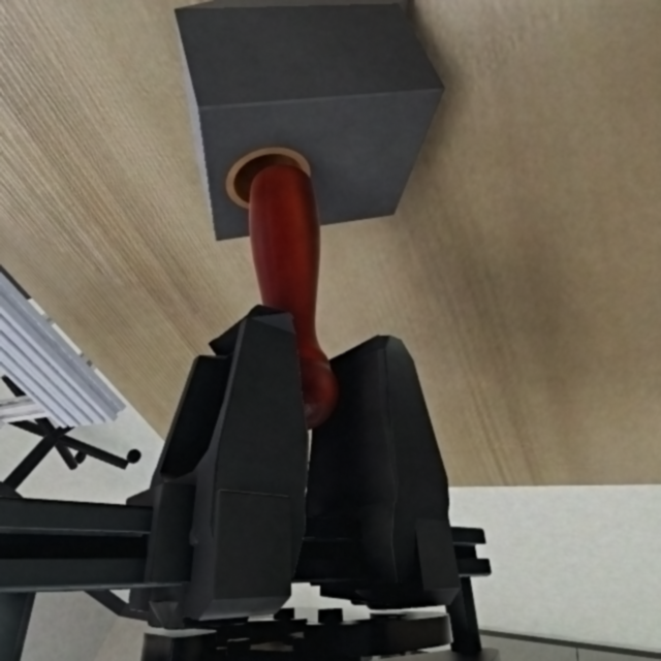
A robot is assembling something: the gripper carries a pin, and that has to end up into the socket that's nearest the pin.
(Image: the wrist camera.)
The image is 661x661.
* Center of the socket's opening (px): (269, 181)
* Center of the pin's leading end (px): (282, 188)
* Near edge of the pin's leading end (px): (275, 163)
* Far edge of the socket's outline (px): (276, 203)
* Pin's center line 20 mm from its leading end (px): (285, 240)
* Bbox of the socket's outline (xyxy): [233, 153, 303, 205]
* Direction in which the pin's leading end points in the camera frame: [-0.10, -0.85, 0.52]
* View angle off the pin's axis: 41.5°
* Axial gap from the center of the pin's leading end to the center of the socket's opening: 7.1 mm
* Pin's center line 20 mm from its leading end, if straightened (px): (300, 245)
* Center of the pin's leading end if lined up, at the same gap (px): (274, 199)
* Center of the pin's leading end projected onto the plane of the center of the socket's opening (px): (276, 170)

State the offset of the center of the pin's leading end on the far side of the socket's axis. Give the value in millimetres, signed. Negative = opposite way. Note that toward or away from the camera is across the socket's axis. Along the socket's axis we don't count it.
-3.6

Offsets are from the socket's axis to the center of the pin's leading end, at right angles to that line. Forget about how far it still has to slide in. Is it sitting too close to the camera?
Yes

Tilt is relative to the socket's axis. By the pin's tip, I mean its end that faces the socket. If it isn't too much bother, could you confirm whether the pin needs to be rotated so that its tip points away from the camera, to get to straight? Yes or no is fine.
No

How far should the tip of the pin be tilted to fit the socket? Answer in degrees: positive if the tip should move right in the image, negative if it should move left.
-9.6°

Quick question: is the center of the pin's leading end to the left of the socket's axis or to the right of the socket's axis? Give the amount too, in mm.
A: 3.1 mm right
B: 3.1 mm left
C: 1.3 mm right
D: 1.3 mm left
A

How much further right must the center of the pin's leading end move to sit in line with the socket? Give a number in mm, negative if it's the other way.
-3.1
